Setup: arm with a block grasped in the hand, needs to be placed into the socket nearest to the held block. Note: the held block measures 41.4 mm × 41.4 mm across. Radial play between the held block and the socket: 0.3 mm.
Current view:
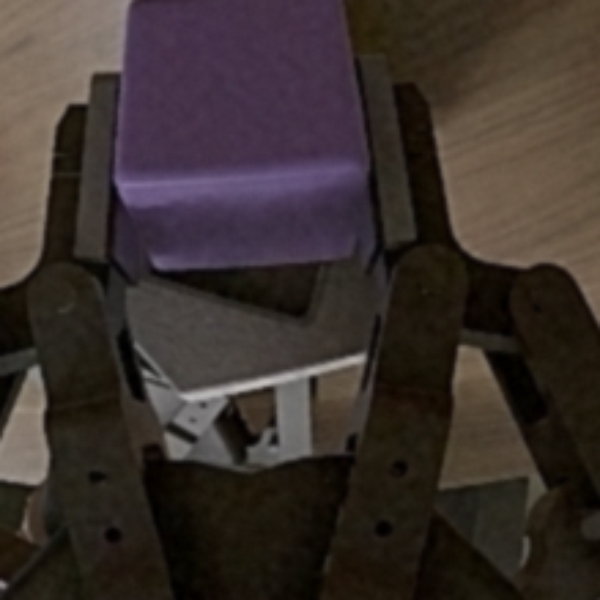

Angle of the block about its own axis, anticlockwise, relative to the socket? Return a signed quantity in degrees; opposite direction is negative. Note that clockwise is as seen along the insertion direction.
20
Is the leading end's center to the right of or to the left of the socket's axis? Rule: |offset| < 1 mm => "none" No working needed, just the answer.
Right
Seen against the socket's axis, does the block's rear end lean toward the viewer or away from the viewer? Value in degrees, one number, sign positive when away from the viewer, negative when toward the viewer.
7
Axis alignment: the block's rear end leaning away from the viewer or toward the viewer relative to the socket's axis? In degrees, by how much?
Away, 7°
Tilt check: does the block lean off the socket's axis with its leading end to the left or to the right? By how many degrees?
Right, 2°
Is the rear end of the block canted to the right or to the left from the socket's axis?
Left
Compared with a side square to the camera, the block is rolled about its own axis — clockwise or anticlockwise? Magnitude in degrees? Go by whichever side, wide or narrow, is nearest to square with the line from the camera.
Clockwise, 4°
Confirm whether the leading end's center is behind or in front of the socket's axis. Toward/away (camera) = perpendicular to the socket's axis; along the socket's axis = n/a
Behind
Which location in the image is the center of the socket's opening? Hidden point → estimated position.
[244, 211]
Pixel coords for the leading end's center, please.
[249, 181]
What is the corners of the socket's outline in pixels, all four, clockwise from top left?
[188, 112], [353, 154], [307, 320], [127, 267]
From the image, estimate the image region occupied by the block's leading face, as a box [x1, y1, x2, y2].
[154, 97, 353, 272]
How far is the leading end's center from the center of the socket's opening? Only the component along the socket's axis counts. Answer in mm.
13 mm
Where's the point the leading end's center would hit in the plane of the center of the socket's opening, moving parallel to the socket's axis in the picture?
[250, 200]
